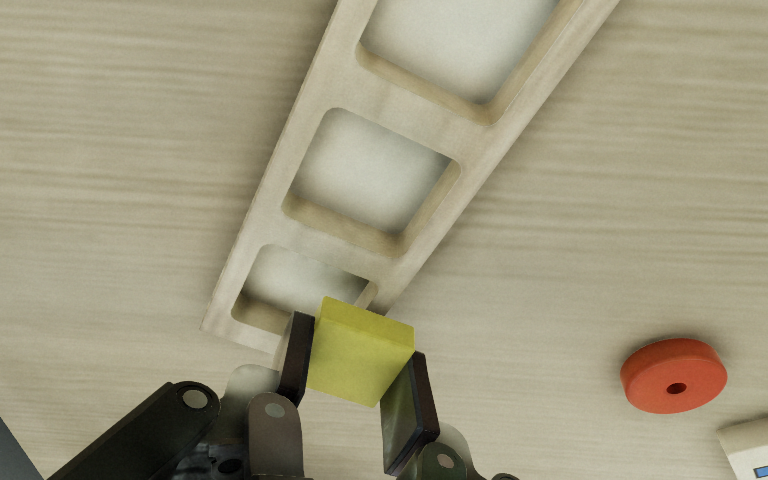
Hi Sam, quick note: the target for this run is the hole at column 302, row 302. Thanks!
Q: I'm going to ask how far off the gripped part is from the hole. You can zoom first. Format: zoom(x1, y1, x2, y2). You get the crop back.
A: zoom(80, 80, 480, 480)
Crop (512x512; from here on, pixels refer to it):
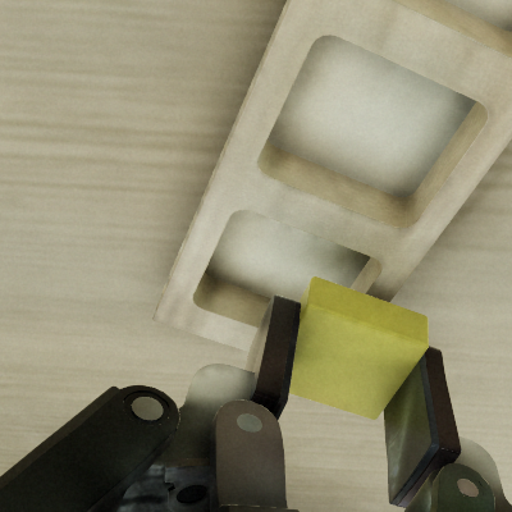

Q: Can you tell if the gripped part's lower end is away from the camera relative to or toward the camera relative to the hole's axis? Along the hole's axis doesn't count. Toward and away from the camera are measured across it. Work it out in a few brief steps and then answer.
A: Leading end at (347, 335), hole at (284, 284)
Gap along the axis ≈ 7.5 mm
Pushed straight in, it lands at (349, 313)
Its miss has a component of 19.5 px away from the camera
Scale that way ≈ 2.57 px/mm
Offset = 19.5 / 2.57 = 7.6 mm
=> Away

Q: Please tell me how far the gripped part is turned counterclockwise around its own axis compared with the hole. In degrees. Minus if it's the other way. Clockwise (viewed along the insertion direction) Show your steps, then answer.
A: Across its leading end, its midline runs from (290, 315) to (402, 353)
Matched to the hole, that would run from (291, 314) to (401, 355)
So it's rolled about 2° counterclockwise
=> 2

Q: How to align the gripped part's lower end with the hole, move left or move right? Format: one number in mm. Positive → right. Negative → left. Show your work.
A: Leading end at (347, 335), hole at (284, 284)
Gap along the axis ≈ 7.5 mm
Pushed straight in, it lands at (349, 313)
Its miss has a component of 68.5 px right
Scale that way ≈ 3.82 px/mm
Offset = 68.5 / 3.82 = 17.9 mm
=> -17.9

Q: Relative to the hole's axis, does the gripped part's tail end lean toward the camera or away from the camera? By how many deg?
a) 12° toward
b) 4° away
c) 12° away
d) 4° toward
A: d

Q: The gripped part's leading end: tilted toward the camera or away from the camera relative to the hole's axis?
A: Away

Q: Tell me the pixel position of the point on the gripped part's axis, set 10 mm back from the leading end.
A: (344, 364)

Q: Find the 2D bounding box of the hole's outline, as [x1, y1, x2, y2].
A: [188, 205, 387, 350]

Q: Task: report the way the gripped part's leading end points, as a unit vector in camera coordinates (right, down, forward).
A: [0.03, -0.58, 0.81]

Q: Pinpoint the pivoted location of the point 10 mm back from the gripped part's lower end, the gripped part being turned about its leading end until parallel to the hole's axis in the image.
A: (344, 366)

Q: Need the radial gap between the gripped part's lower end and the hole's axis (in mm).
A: 19.5 mm
